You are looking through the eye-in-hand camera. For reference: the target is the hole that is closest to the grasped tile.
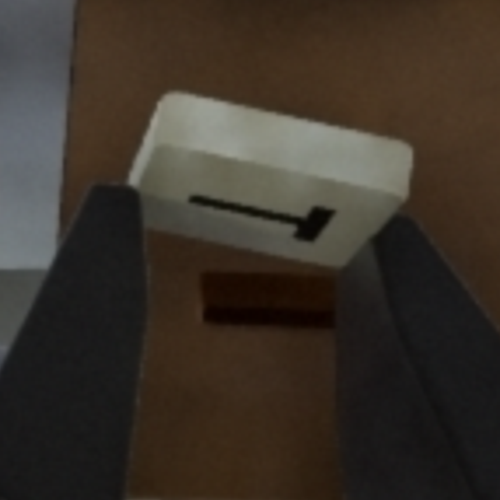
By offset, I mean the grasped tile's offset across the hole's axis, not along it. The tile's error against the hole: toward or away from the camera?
Toward

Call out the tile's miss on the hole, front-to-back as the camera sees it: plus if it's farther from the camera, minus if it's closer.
-1.0 mm

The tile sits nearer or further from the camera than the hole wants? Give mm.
Nearer, 1.0 mm.

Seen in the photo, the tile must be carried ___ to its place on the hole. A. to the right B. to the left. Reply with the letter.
A

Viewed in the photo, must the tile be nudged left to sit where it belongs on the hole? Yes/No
No

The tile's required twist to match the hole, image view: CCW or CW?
CCW

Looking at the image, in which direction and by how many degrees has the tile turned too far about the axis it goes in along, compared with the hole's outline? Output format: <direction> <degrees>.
clockwise 6

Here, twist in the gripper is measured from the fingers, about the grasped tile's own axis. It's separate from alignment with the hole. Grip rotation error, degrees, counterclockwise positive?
-7°

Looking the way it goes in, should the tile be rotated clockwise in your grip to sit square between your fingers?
No

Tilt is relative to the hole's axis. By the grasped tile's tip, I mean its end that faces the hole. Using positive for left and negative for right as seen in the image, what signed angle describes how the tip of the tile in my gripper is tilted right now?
12°
